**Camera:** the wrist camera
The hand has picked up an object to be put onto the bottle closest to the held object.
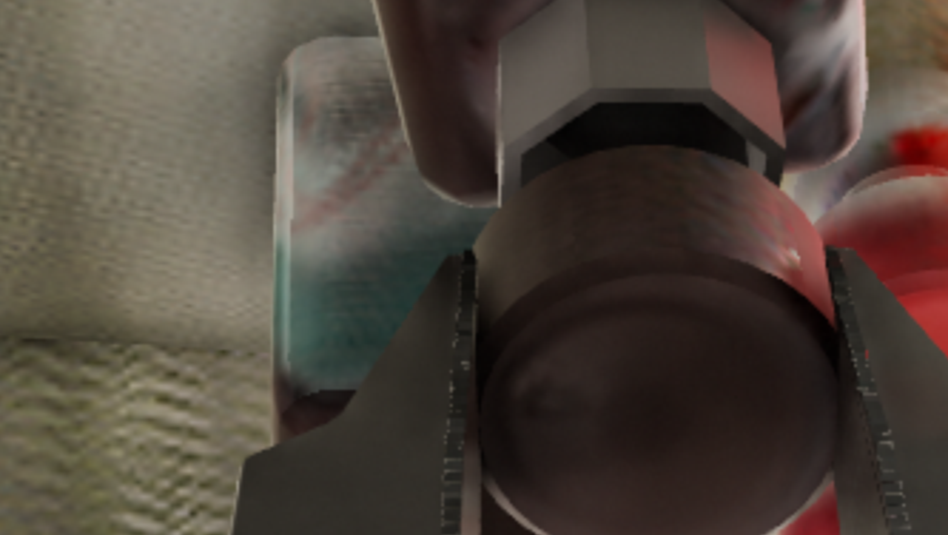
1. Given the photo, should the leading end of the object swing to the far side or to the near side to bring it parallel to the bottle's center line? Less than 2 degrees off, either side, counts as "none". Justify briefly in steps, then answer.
Leading end at (647, 300)
10 mm back along its center line: (653, 381)
If it were straight, that would be at (656, 405)
The difference has a component of 21.5 px to the near side
At about 9.03 px/mm, that's 21.5 / 9.03 = 2.4 mm
Its tail end leans asin(2.4 / 10) = 14° that way, so its leading end points to the far side
Final answer: Near side
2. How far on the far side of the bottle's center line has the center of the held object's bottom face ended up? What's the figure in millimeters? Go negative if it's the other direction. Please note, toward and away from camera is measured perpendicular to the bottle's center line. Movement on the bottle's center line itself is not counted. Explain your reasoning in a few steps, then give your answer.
Leading end at (647, 300), bottle at (641, 191)
Gap along the axis ≈ 9.0 mm
Pushed straight on, it lands at (640, 211)
Its miss has a component of 20.2 px to the far side
Scale that way ≈ 9.21 px/mm
Offset = 20.2 / 9.21 = 2.2 mm
Final answer: 2.2
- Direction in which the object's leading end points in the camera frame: [-0.06, -0.58, 0.81]
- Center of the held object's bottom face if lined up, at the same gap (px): (649, 280)
